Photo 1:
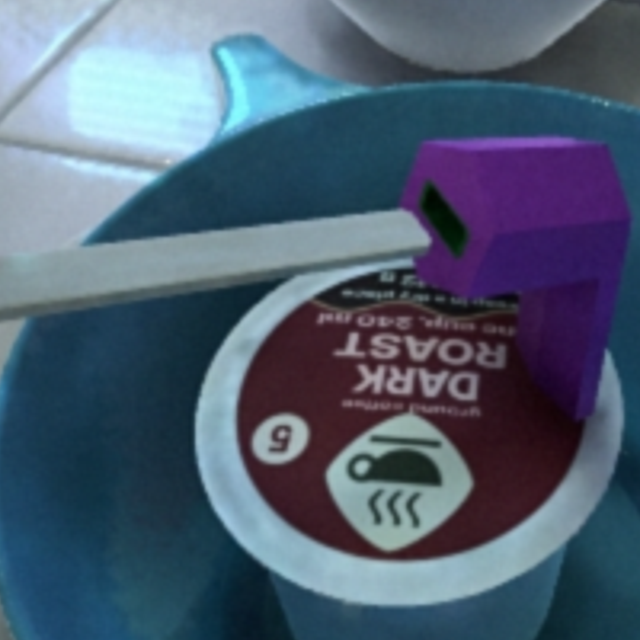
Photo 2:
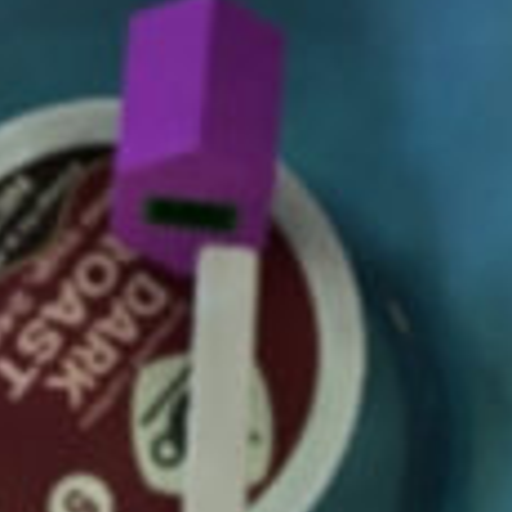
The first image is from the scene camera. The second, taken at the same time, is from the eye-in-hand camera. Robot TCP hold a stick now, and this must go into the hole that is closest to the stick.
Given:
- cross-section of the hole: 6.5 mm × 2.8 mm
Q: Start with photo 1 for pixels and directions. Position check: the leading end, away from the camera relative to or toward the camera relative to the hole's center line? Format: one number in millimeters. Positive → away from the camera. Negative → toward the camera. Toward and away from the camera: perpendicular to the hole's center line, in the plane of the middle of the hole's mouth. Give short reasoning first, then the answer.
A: Photo 1: leading end at [419, 231], hole at [443, 218]
Photo 2: leading end at [228, 251], hole at [190, 214]
Let g be the gap along the axis, d the offset away from photo 1's camera, and s the offset downward in photo 1
s ≈ 0.9 mm
In photo 1 it looks 2.0 mm out along the axis: 0.83 g + 0.56 d = 2.0
In photo 2 it looks 3.3 mm across the axis (right is positive): -0.75 d + 0.66 s = 3.3
Solving: g = 4.8 mm, d = -3.6 mm
Answer: -3.6

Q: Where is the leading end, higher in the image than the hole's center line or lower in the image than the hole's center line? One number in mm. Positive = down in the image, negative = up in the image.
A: 0.9
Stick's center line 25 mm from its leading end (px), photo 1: [98, 272]
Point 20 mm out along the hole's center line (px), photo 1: [223, 239]
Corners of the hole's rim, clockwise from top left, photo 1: [430, 183], [466, 230], [455, 254], [421, 208]
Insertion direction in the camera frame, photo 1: [0.77, -0.06, 0.63]
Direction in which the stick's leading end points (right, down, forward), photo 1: [0.77, -0.08, 0.63]
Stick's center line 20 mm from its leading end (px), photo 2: [214, 461]
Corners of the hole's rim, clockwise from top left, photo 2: [153, 197], [231, 206], [227, 230], [150, 222]
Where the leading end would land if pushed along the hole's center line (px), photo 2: [232, 202]
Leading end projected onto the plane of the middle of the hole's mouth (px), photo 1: [467, 226]
